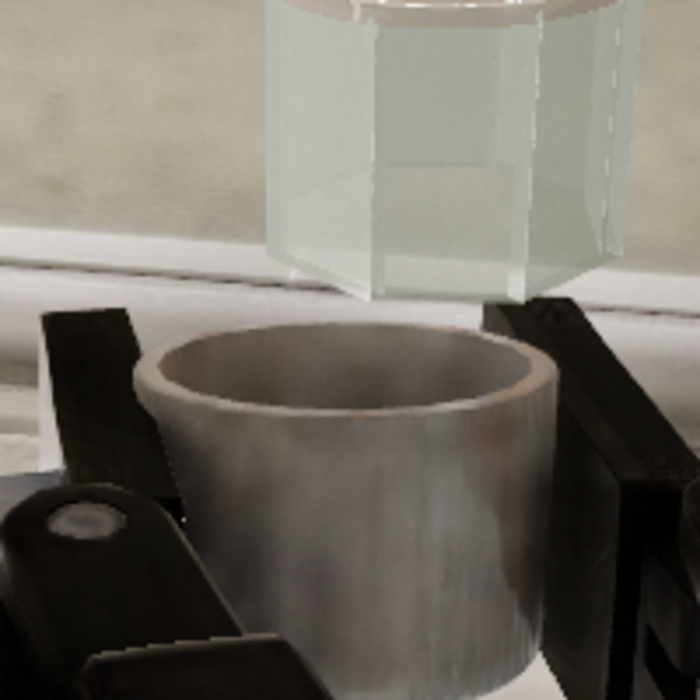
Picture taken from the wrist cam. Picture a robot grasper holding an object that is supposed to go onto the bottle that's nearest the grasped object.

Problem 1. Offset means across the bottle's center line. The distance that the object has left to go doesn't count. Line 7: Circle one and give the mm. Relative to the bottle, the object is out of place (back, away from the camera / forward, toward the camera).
Forward, toward the camera, 1.8 mm
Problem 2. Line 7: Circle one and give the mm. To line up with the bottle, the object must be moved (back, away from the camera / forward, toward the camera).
Back, away from the camera, 1.8 mm
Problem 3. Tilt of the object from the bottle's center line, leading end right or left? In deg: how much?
0°
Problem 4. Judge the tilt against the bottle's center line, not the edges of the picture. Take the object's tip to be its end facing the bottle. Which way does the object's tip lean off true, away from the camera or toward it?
Away
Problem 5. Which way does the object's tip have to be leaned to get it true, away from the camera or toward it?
Toward
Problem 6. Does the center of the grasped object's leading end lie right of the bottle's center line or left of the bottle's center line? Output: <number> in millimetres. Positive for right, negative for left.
-6.7
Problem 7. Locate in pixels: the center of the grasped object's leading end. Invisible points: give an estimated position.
(342, 360)
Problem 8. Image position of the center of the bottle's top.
(435, 225)
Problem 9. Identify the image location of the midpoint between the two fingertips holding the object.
(295, 411)
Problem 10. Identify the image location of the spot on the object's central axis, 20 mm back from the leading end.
(338, 605)
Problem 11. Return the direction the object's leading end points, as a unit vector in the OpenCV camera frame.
[-0.03, -0.97, -0.23]
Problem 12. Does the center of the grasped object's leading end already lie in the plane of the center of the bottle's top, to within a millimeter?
no
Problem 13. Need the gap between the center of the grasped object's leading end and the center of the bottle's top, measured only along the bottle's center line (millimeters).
10.6 mm
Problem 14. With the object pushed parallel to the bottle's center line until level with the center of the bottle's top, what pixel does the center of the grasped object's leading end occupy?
(343, 234)
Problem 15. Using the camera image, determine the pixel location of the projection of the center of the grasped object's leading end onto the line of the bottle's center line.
(431, 351)
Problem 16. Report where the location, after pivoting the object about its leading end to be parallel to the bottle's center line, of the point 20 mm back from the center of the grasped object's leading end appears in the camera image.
(338, 574)
